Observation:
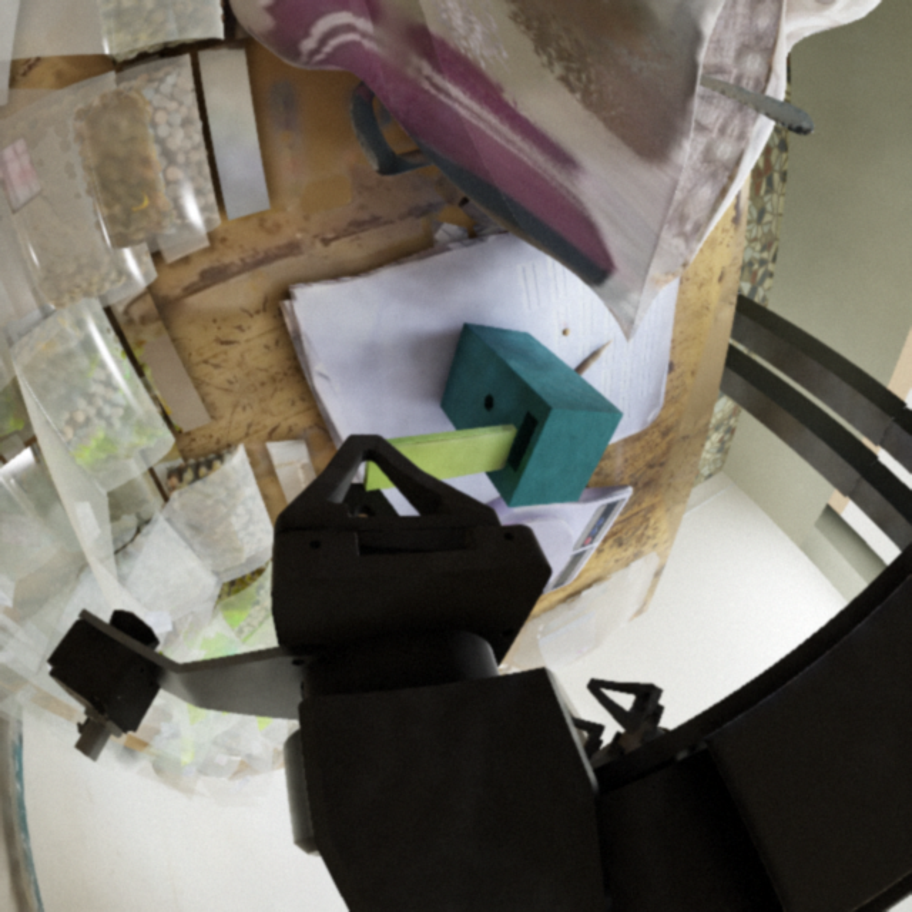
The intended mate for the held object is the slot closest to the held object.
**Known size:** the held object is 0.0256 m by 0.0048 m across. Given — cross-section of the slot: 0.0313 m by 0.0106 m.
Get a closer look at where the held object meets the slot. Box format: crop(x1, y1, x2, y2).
crop(340, 280, 600, 540)
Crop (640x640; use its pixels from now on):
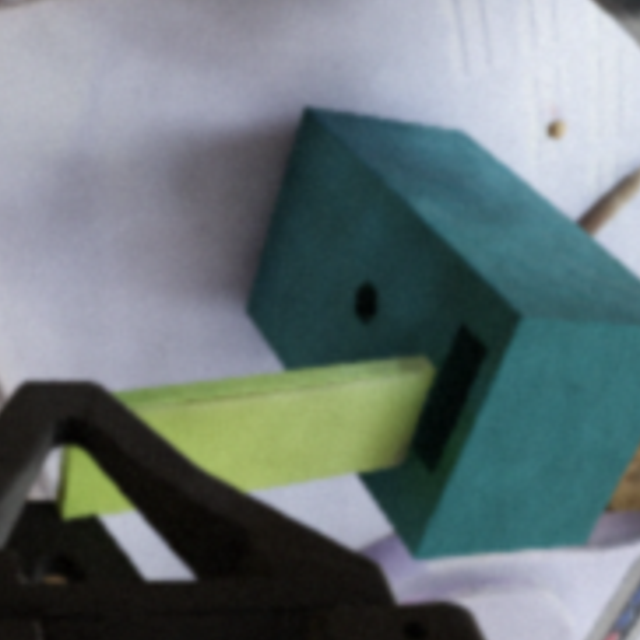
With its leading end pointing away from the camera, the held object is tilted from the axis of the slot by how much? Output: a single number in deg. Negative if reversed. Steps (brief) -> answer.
If it were straight, the held object would be seen about 56° from end-on
It's seen about 54° from end-on
Its rear end leans 56 - 54 = 2° nearer to the camera, so its leading end points further from the camera
Answer: 2
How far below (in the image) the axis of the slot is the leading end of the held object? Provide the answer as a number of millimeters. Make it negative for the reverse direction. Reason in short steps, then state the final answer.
Leading end at (412, 411), slot at (447, 399)
Gap along the axis ≈ 2.2 mm
Pushed straight in, it lands at (421, 411)
Its miss has a component of 11.7 px toward the bottom of the picture
Scale that way ≈ 4.82 px/mm
Offset = 11.7 / 4.82 = 2.4 mm
Answer: 2.4
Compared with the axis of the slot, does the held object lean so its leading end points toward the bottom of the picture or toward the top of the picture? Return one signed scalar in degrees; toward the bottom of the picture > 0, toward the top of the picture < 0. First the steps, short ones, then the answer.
Leading end at (412, 411)
50 mm back along its center line: (195, 442)
If it were straight, that would be at (191, 411)
The difference has a component of 31.5 px toward the bottom of the picture
At about 5.32 px/mm, that's 31.5 / 5.32 = 5.9 mm
Its rear end leans asin(5.9 / 50) = 7° that way, so its leading end points toward the top of the picture
Answer: -7
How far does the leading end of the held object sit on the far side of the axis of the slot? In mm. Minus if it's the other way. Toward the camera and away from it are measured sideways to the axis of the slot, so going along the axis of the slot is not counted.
9.2
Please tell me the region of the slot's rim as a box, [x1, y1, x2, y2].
[409, 321, 488, 475]
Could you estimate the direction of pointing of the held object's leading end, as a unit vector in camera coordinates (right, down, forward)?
[0.87, -0.13, 0.48]
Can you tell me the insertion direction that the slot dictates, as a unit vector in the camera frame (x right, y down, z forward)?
[0.88, -0.01, 0.47]
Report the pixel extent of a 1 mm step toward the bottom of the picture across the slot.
4.9
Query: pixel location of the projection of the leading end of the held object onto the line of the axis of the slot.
(438, 399)
